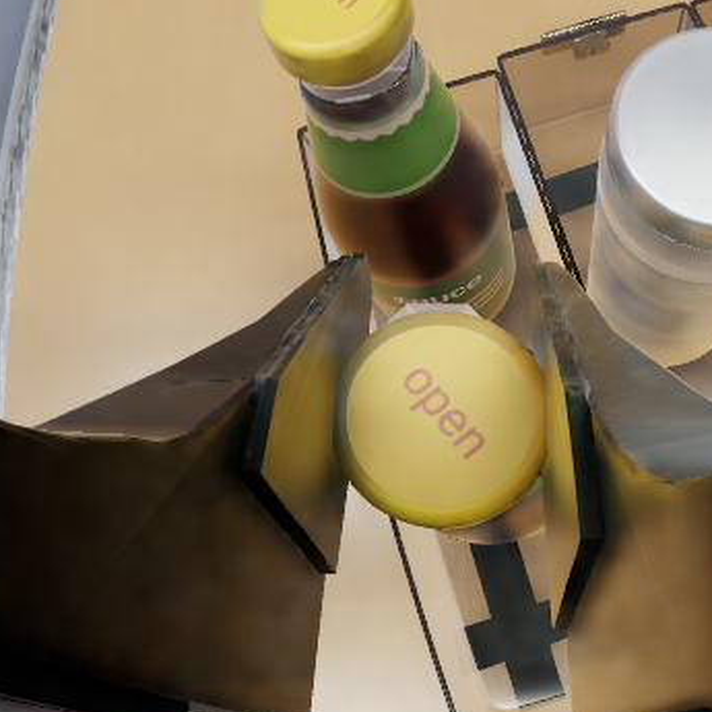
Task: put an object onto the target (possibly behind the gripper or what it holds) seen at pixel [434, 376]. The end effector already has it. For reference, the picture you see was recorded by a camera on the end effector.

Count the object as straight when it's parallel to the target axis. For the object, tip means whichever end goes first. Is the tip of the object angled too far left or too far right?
Too far left
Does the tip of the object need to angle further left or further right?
Further right
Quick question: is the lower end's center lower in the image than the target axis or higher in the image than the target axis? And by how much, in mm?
8.7 mm lower
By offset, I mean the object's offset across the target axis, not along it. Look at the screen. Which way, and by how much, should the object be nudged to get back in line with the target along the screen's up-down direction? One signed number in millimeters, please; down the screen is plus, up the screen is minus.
-8.7 mm
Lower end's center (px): x=443, y=427
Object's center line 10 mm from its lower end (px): x=440, y=418
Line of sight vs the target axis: 14°
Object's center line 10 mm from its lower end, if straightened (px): x=434, y=418
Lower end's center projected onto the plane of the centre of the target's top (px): x=445, y=429
